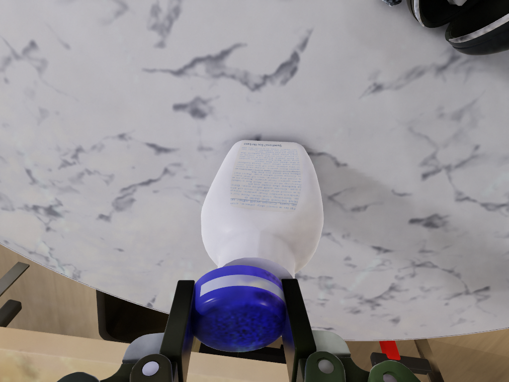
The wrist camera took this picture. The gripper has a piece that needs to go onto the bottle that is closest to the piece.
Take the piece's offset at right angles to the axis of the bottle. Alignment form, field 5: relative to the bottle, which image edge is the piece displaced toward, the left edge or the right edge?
Left edge

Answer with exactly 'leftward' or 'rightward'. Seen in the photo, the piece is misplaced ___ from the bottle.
leftward

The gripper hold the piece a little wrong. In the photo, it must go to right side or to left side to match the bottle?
Right side

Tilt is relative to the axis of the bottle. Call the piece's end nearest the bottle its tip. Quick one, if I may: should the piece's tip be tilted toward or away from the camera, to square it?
Away

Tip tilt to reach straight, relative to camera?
5.1° away from the camera.

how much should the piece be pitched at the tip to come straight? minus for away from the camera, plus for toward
-5.1°

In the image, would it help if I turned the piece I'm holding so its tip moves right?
Yes

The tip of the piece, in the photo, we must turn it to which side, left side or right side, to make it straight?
right

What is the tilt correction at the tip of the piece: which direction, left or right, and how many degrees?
Right, 7.2°
